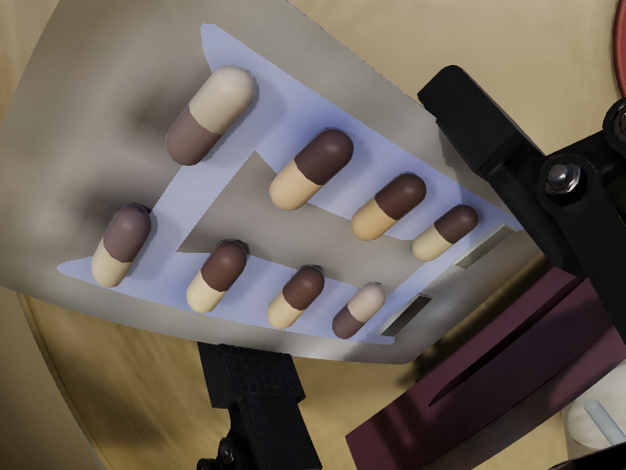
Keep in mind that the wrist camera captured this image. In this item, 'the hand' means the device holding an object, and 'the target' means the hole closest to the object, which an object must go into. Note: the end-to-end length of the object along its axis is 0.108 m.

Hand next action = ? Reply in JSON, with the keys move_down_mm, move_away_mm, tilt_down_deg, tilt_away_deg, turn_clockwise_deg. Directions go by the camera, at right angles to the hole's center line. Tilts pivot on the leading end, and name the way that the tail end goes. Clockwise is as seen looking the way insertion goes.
{"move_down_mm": 9.4, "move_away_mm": -7.3, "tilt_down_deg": -3, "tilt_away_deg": 6, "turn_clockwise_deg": 0}
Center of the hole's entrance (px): (506, 341)
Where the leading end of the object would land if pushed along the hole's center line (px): (493, 301)
